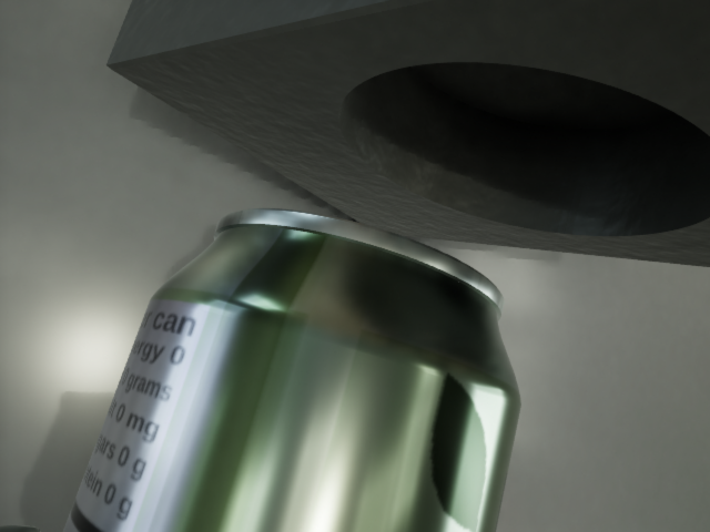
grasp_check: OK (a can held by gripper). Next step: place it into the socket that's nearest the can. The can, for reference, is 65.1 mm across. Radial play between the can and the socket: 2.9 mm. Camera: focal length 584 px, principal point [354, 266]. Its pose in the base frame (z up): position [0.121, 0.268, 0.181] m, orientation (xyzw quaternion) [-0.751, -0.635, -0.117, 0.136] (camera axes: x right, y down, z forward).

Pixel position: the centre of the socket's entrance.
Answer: [516, 169]

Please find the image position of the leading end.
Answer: [359, 269]

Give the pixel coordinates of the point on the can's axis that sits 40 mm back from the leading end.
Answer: [295, 492]

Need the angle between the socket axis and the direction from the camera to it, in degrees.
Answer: 68°

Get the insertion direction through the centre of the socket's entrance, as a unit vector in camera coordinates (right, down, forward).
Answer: [0.29, -0.94, 0.16]

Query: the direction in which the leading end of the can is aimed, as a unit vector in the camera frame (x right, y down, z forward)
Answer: [0.27, -0.93, 0.25]

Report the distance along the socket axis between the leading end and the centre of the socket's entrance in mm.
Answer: 27.1 mm

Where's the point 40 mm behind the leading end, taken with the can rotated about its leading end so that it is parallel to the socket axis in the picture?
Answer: [292, 487]

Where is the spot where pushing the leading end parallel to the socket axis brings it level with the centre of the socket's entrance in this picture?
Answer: [399, 135]

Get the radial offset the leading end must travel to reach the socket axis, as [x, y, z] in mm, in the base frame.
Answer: [10.2, 19.3, 8.0]

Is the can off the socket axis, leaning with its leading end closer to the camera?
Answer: no

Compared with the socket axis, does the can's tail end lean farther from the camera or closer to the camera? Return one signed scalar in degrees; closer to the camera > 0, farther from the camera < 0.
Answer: 5

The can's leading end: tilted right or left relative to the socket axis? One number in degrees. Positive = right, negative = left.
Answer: -1

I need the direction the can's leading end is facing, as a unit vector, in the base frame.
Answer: [-0.87, 0.48, -0.09]

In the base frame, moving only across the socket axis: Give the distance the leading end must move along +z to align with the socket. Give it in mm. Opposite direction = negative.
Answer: 8.0

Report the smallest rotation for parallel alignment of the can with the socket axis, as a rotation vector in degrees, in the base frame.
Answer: [2, 4, 1]

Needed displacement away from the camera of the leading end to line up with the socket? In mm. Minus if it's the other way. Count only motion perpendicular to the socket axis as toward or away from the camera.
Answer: 2.0

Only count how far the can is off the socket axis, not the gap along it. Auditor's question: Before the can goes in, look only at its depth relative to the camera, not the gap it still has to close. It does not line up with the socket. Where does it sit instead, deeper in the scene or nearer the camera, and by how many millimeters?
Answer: Nearer the camera, 2.0 mm

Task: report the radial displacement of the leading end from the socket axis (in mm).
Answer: 23.2 mm
